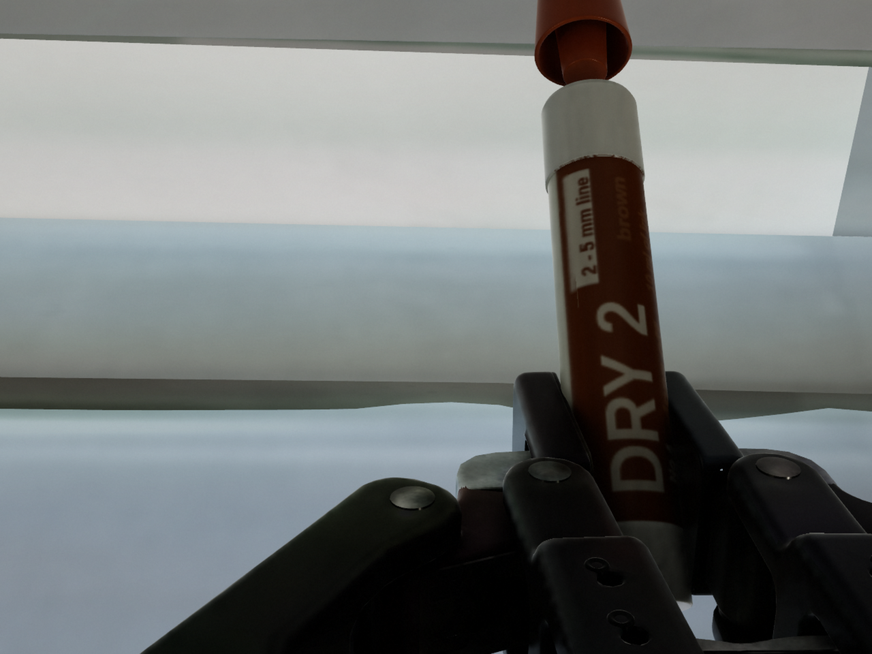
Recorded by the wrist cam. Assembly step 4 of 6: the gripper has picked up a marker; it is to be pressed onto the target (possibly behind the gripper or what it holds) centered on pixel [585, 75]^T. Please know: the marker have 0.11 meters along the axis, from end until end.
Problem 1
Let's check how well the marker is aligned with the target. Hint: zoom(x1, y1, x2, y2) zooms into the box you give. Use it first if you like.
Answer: zoom(470, 20, 690, 240)
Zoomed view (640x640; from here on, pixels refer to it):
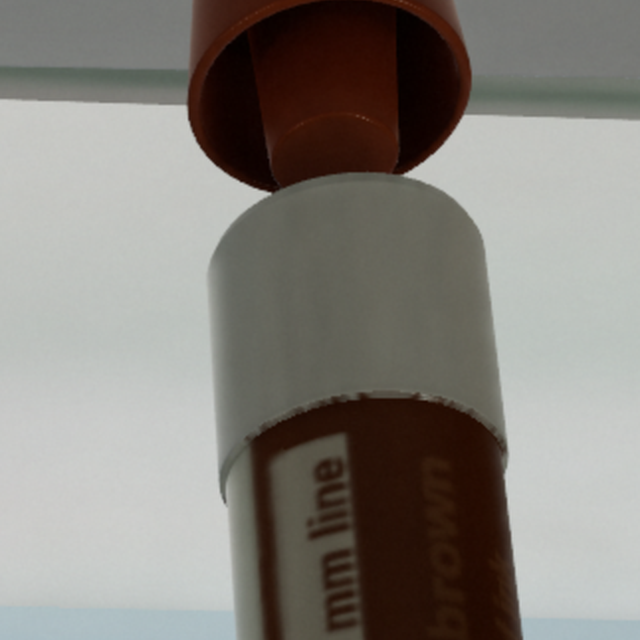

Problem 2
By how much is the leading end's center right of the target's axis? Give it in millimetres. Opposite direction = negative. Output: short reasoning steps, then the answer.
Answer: Leading end at (343, 256), target at (335, 161)
Gap along the axis ≈ 8.2 mm
Pushed straight on, it lands at (333, 160)
Its miss has a component of 1.8 px left
Scale that way ≈ 15.49 px/mm
Offset = 1.8 / 15.49 = 0.1 mm
Answer: -0.1

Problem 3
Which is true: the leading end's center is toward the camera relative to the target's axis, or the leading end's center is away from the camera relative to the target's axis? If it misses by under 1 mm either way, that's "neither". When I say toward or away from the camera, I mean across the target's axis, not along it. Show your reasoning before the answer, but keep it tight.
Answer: Leading end at (343, 256), target at (335, 161)
Gap along the axis ≈ 8.2 mm
Pushed straight on, it lands at (333, 160)
Its miss has a component of 1.1 px toward the camera
Scale that way ≈ 10.68 px/mm
Offset = 1.1 / 10.68 = 0.1 mm
Answer: neither

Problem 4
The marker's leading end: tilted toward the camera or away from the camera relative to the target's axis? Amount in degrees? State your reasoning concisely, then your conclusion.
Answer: Leading end at (343, 256)
20 mm back along its center line: (369, 521)
If it were straight, that would be at (369, 507)
The difference has a component of 13.7 px away from the camera
At about 9.73 px/mm, that's 13.7 / 9.73 = 1.4 mm
Its rear end leans asin(1.4 / 20) = 4° that way, so its leading end points toward the camera
Answer: Toward, 4°

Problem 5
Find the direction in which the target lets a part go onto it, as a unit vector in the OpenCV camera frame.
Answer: [0.00, -0.87, 0.49]

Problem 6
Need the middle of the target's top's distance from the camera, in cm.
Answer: 19.3 cm

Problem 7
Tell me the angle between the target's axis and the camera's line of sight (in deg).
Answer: 47°

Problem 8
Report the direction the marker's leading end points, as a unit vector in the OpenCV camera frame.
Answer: [-0.01, -0.91, 0.42]

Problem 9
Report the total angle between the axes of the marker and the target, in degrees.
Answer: 4°
